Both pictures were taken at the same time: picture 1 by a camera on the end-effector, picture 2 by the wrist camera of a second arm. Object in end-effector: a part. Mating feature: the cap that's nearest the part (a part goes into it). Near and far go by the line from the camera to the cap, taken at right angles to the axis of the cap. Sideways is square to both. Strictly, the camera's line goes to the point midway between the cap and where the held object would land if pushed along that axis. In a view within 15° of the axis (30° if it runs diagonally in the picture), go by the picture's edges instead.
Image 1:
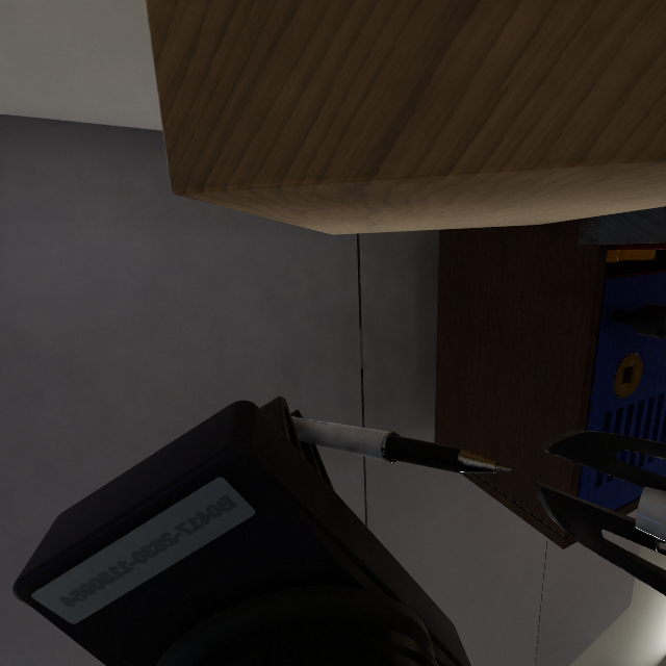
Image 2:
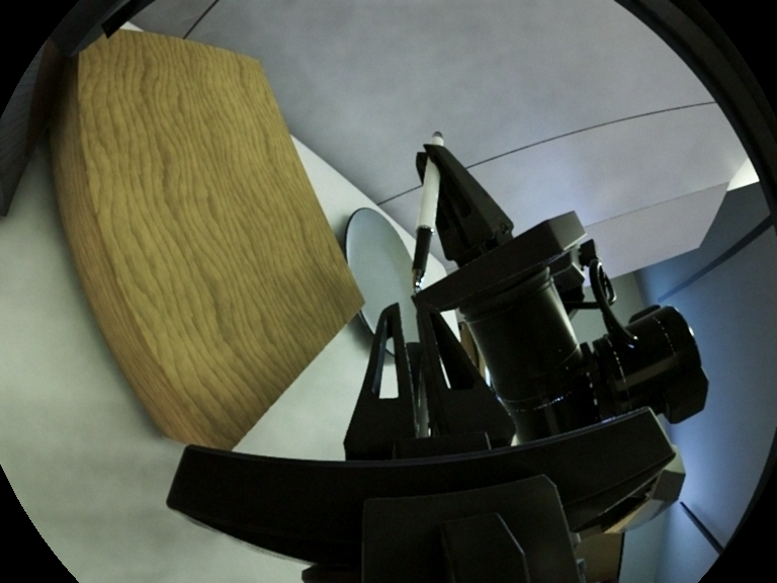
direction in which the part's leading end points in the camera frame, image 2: [-0.18, 0.88, -0.43]
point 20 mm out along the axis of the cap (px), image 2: [408, 300]
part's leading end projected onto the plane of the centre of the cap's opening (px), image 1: [635, 521]
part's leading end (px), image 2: [414, 297]
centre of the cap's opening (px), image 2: [411, 345]
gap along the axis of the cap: 23 mm
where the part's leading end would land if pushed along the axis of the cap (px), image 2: [418, 347]
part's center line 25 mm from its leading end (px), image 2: [421, 250]
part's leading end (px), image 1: [512, 470]
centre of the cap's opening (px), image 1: [642, 507]
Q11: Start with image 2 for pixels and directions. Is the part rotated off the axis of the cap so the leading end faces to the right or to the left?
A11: left
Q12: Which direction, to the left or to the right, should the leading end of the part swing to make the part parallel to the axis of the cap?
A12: right
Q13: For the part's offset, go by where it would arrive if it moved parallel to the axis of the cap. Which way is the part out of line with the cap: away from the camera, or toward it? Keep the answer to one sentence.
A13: It is out of line away from the camera.
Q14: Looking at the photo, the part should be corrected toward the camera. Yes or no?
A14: Yes
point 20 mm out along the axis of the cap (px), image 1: [535, 465]
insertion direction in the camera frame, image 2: [0.03, 0.89, -0.46]
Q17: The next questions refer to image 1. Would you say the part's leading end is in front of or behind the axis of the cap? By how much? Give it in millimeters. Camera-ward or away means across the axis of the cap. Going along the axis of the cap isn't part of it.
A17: 4 mm in front
